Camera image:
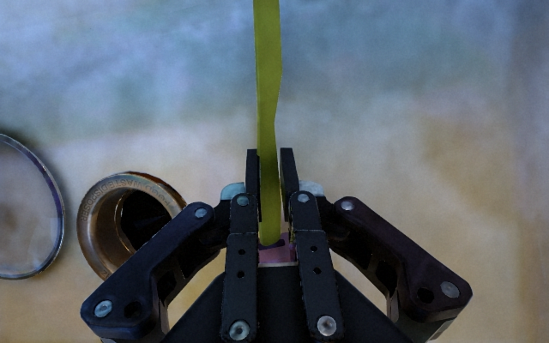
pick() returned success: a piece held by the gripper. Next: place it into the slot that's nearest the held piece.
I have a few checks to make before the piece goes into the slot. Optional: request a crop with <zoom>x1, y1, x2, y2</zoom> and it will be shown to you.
<zoom>230, 160, 340, 270</zoom>
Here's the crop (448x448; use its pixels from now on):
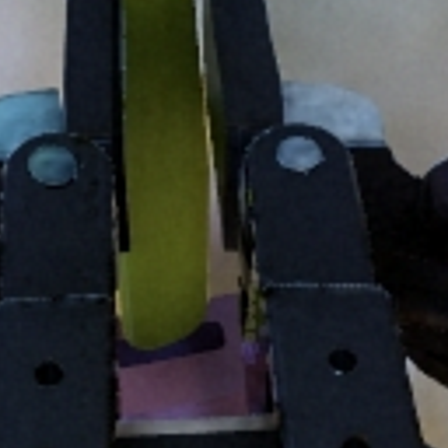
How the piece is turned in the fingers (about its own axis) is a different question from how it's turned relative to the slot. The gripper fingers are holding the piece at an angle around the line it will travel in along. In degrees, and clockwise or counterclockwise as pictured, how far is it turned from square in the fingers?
25 degrees, counterclockwise
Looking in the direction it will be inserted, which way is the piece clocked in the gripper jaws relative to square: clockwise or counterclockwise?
Counterclockwise
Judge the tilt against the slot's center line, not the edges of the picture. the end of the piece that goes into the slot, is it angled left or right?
left
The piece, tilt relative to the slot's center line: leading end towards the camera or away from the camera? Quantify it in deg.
Towards, 4°
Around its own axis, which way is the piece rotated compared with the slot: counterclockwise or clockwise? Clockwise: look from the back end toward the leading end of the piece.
Counterclockwise
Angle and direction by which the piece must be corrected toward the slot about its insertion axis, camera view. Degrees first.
20° clockwise
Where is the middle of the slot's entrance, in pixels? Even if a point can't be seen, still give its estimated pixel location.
(165, 345)
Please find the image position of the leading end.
(166, 341)
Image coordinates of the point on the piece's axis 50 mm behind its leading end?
(156, 54)
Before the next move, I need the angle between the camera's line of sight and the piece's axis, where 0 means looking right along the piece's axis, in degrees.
51°
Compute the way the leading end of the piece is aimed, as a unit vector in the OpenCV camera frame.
[0.02, 0.90, 0.43]
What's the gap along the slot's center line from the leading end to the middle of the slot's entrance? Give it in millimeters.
0.9 mm
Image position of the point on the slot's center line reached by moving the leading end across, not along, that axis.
(164, 340)
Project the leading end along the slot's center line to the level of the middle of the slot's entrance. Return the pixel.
(166, 345)
